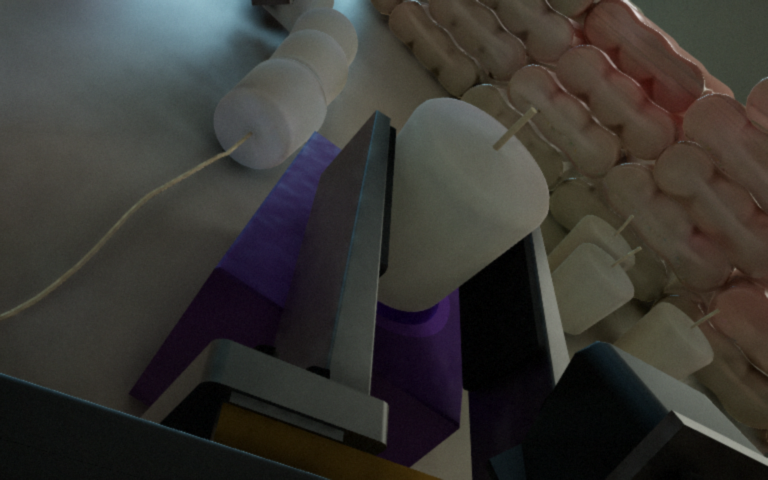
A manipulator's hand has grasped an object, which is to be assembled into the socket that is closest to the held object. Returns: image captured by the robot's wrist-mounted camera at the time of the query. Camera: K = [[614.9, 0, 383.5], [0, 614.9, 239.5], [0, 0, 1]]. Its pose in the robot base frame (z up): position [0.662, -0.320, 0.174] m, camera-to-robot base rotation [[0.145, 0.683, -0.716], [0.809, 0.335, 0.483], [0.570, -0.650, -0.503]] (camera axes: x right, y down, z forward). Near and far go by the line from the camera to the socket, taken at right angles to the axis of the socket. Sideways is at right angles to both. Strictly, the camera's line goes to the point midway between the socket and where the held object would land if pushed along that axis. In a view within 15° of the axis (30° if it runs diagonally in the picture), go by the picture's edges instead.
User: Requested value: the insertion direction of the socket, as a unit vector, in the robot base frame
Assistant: [0.00, 0.00, -1.00]

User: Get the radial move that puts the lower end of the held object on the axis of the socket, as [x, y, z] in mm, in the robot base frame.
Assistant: [-1.6, 1.0, 0.0]

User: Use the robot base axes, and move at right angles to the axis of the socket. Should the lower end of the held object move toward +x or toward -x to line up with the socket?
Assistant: -x

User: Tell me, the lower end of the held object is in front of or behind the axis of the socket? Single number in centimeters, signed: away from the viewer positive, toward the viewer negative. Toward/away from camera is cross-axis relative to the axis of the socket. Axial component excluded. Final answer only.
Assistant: -0.19

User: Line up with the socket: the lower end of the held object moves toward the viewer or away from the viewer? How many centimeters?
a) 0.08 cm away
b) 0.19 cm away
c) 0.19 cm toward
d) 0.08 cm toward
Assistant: b

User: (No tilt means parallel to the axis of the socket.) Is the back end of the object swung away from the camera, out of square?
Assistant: No

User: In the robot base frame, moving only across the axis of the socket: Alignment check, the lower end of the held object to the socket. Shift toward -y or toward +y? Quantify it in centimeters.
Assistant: +y, 0.10 cm
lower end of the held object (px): (389,259)
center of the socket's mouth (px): (382,266)
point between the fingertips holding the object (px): (429,195)
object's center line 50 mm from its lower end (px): (511,131)
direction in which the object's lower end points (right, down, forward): [-0.53, 0.58, 0.62]
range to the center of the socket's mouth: 16.9 cm
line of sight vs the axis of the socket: 57.9°
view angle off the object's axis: 50.9°
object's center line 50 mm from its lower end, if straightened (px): (515,120)
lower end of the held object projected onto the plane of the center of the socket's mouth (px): (380,269)
